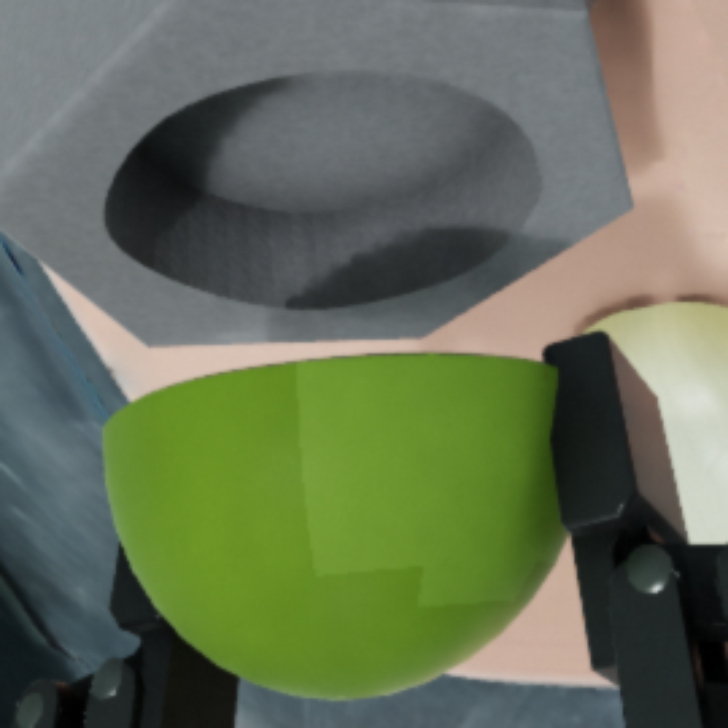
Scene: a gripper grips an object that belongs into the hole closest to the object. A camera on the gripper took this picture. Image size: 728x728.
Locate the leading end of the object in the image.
(353, 413)

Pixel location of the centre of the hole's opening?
(331, 209)

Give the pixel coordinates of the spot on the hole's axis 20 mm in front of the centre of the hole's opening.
(348, 349)

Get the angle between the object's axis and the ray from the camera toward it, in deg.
78 degrees

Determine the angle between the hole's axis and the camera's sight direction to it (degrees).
57 degrees

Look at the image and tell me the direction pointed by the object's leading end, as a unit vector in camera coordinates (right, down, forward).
[-0.10, -0.89, 0.45]

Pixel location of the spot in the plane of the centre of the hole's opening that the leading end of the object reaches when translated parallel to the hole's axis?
(330, 219)

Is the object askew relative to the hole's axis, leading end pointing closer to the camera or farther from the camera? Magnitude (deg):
Closer, 11 degrees

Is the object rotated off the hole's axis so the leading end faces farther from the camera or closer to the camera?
Closer

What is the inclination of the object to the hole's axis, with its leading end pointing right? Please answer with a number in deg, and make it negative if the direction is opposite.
3

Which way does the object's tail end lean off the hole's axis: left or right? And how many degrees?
Left, 3 degrees

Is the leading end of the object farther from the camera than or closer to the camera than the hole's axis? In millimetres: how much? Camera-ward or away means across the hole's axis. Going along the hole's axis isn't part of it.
Farther, 2 mm
